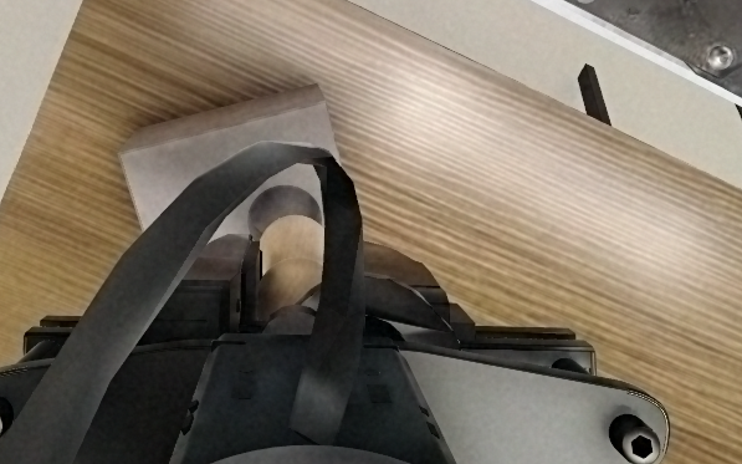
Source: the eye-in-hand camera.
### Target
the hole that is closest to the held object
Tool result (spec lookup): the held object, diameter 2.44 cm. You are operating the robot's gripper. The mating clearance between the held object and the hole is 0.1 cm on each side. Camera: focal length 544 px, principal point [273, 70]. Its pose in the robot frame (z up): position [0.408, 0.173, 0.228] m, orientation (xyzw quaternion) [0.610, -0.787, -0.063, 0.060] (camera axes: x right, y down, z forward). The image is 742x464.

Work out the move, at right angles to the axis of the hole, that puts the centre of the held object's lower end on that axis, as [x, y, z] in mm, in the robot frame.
[4.1, 1.9, 0.0]
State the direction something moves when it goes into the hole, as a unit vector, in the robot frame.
[0.00, 0.00, -1.00]
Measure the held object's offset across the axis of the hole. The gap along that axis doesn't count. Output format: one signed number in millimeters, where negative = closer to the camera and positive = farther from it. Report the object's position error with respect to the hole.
3.8
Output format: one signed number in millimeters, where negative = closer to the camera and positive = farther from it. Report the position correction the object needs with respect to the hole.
-3.8
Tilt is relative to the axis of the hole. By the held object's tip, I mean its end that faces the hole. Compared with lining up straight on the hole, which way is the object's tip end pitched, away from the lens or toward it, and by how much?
Away from the lens, 16°
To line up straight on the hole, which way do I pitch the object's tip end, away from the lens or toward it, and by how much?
Toward the lens, 16°
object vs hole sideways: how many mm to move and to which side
2.5 mm, left
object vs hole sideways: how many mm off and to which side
2.5 mm, right
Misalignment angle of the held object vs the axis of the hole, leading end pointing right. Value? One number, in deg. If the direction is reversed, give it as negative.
1
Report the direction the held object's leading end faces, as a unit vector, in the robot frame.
[-0.27, 0.03, -0.96]
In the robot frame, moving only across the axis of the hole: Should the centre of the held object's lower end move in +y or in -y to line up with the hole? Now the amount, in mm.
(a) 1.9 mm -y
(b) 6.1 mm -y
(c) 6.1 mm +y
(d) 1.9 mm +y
d
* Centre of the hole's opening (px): [284, 220]
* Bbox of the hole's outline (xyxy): [247, 185, 321, 254]
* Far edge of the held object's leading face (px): [299, 291]
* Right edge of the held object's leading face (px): [332, 249]
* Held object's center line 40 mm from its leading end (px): [297, 289]
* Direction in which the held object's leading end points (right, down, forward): [0.03, 0.10, 0.99]
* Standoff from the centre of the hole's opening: 16.6 mm
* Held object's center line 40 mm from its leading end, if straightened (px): [304, 332]
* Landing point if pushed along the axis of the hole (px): [292, 229]
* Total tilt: 16°
